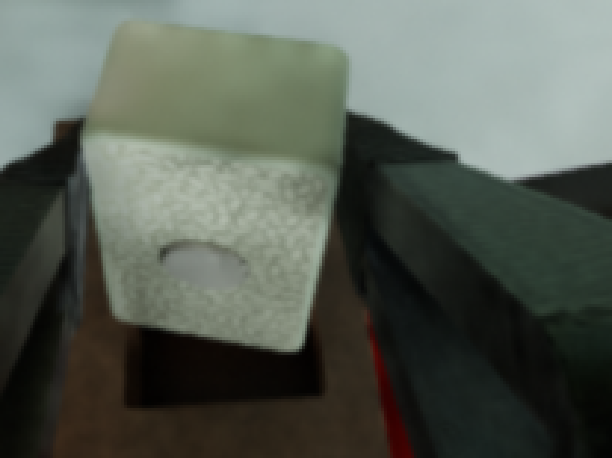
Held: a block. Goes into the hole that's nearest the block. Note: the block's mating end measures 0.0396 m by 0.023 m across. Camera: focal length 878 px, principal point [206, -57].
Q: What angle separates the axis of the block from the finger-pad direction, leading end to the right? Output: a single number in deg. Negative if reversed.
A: +2
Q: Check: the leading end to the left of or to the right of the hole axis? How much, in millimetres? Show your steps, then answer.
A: Leading end at [214, 283], hole at [222, 338]
Gap along the axis ≈ 25.1 mm
Pushed straight in, it lands at [223, 336]
Its miss has a component of 0.9 px to the right
Scale that way ≈ 4.36 px/mm
Offset = 0.9 / 4.36 = 0.2 mm
Final answer: right, 0.2 mm
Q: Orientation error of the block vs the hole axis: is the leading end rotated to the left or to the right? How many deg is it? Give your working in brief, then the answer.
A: Leading end at [214, 283]
50 mm back along its center line: [211, 160]
If it were straight, that would be at [193, 143]
The difference has a component of 15.1 px to the right
At about 5.84 px/mm, that's 15.1 / 5.84 = 2.6 mm
Its back end leans asin(2.6 / 50) = 3° that way, so its leading end points to the left
Final answer: left, 3°
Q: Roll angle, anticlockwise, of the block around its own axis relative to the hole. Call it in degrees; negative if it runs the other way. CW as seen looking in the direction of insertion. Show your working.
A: Across its leading end, its midline runs from [129, 268] to [302, 299]
Matched to the hole, that would run from [126, 287] to [302, 279]
So it's rolled about 13° clockwise
Final answer: -13
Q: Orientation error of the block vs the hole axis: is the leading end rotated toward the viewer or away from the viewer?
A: away
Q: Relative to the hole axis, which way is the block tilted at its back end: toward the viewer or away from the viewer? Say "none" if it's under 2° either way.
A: toward
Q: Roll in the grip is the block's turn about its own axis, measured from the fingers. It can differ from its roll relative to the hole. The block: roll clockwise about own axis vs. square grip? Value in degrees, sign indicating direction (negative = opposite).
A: +13
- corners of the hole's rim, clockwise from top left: [127, 286], [311, 273], [327, 395], [123, 409]
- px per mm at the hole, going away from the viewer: 4.3
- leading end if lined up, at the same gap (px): [214, 285]
